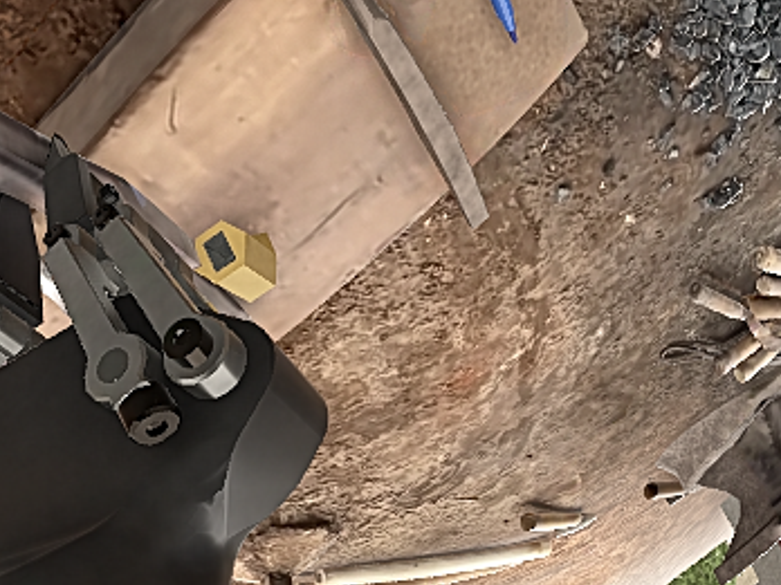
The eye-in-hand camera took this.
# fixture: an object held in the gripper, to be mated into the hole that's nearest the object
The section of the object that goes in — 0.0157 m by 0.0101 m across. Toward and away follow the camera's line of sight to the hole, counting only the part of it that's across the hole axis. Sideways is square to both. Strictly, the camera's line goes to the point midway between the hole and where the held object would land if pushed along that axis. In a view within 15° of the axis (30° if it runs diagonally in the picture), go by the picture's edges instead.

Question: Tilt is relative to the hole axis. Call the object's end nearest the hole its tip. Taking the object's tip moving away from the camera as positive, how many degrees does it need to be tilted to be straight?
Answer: -11.0°
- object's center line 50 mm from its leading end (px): (147, 230)

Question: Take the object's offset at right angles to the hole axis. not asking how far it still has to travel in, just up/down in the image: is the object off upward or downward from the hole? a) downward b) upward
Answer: a

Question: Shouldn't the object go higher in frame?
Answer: Yes

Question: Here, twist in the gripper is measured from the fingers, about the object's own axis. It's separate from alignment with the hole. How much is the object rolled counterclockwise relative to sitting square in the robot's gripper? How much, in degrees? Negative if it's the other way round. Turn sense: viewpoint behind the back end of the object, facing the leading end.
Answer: -9.0
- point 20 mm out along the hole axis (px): (199, 239)
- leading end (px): (192, 255)
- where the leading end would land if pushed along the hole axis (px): (211, 266)

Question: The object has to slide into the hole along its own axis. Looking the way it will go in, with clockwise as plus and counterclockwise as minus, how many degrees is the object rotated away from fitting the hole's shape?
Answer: +8.9°
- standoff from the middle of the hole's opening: 19.4 mm
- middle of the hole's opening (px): (219, 251)

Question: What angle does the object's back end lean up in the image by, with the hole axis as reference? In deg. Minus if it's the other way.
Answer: -0.7
